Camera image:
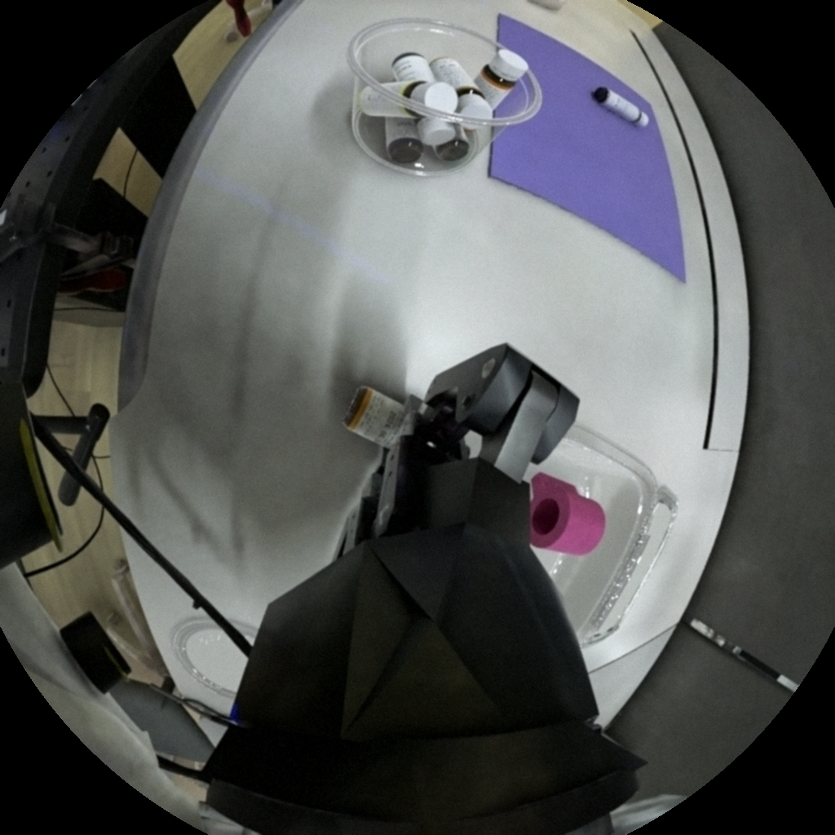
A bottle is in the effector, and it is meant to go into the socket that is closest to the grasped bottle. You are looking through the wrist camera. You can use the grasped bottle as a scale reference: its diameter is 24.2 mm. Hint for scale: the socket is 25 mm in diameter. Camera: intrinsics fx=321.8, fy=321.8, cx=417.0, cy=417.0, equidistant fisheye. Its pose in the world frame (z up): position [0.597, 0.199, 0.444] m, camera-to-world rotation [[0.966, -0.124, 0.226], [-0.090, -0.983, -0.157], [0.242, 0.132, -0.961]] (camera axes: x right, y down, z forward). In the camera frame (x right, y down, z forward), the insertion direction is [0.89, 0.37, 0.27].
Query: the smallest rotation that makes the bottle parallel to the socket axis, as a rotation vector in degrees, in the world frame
[0, 0, 5]
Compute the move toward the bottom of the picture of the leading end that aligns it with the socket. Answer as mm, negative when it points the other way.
16
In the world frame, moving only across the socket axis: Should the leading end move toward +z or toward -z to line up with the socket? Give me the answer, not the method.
+z
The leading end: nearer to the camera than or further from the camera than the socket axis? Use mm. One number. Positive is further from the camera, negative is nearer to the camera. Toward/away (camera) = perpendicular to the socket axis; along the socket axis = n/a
9
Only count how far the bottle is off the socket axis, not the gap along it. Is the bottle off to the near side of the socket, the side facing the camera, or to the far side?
far
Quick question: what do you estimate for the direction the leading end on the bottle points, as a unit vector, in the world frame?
[0.83, -0.56, 0.00]
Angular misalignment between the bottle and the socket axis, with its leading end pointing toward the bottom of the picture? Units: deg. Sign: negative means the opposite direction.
5
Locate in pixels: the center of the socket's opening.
(545, 516)
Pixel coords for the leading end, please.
(460, 459)
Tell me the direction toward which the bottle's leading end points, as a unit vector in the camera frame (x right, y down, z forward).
[0.85, 0.44, 0.27]
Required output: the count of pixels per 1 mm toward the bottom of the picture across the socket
1.5
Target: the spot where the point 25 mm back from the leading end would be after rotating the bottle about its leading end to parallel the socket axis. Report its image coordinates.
(422, 444)
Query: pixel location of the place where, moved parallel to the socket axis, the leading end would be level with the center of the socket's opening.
(545, 490)
